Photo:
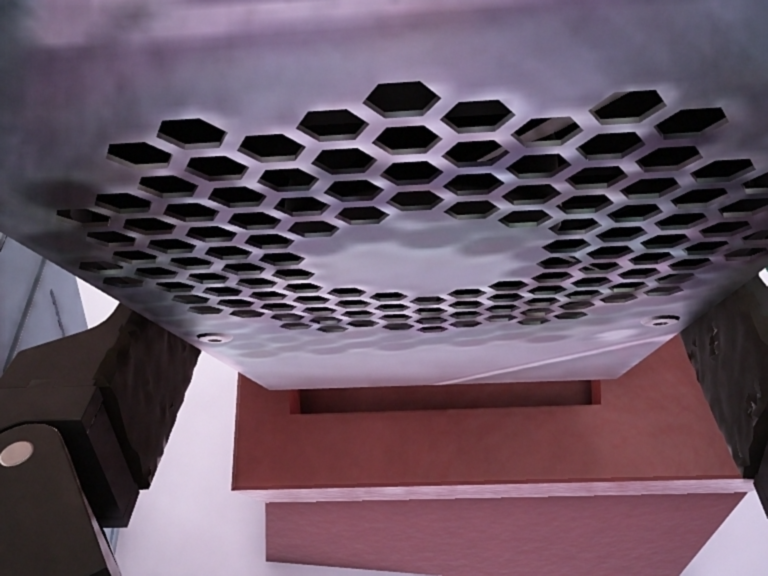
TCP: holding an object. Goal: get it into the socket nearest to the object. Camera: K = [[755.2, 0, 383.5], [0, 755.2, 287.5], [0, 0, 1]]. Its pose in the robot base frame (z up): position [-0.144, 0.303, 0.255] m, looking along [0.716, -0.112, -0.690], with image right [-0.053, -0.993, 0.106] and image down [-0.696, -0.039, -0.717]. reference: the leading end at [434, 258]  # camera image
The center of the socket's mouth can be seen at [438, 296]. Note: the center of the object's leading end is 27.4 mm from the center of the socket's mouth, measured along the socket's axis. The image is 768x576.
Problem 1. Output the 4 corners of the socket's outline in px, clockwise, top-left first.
[294, 202], [578, 186], [603, 404], [287, 414]

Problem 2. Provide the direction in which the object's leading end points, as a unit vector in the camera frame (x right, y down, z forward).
[0.09, 0.27, 0.96]

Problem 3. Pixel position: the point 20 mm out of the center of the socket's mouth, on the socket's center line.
[435, 270]

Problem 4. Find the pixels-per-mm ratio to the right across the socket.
3.5

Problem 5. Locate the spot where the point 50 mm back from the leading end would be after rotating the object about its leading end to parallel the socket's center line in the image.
[424, 156]

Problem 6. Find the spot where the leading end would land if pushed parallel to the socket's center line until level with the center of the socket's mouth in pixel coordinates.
[438, 295]

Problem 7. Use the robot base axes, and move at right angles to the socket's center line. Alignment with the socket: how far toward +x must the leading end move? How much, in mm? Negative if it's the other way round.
-0.2

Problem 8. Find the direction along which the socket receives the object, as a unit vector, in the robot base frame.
[0.42, -0.22, -0.88]

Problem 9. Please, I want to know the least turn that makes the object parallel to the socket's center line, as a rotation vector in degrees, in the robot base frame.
[0, 5, -1]

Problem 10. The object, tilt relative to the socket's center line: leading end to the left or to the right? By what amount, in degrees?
0°

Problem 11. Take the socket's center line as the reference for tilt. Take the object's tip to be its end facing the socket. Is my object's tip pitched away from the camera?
Yes.

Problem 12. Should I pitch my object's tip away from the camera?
No.
